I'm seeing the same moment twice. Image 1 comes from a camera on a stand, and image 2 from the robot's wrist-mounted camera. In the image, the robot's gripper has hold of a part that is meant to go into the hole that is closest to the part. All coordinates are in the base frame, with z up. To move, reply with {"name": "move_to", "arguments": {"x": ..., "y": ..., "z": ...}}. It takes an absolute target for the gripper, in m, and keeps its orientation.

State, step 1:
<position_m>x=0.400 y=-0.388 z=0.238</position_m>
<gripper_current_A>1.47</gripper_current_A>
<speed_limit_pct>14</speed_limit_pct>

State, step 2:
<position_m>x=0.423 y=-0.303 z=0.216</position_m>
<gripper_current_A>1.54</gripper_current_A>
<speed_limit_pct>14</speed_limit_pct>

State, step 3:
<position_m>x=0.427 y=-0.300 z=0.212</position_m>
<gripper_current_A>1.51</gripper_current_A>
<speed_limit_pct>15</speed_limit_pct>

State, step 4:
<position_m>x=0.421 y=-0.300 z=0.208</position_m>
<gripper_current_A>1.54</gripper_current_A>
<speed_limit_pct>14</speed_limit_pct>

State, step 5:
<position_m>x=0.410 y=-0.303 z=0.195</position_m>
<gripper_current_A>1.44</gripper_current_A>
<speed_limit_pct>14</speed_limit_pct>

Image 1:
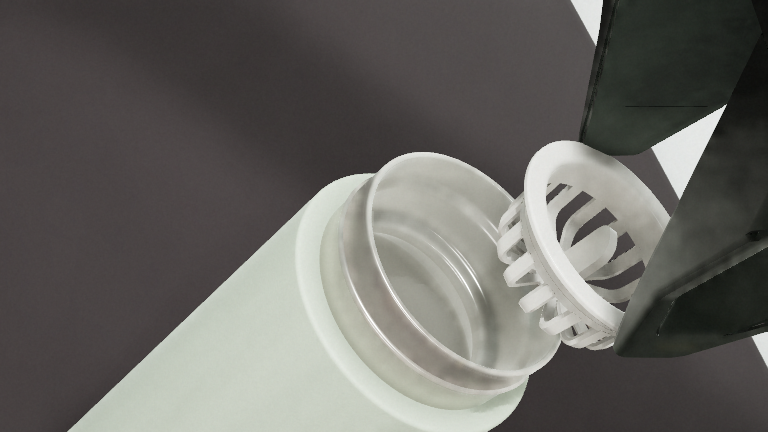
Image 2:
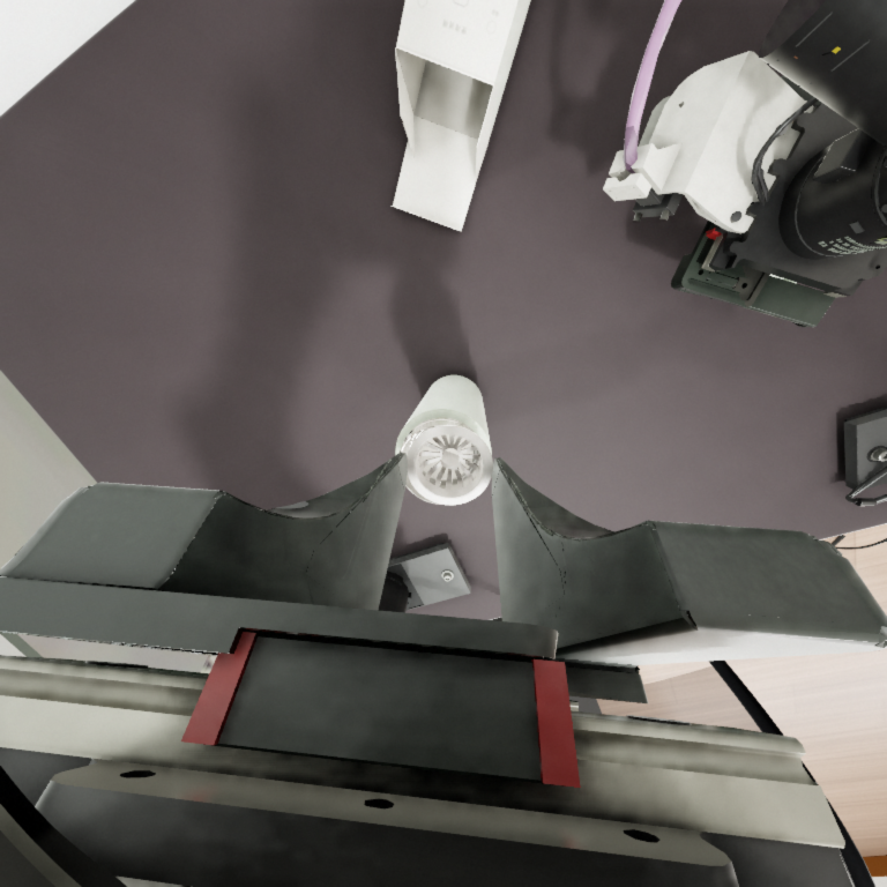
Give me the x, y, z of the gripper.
x=0.410 y=-0.303 z=0.195
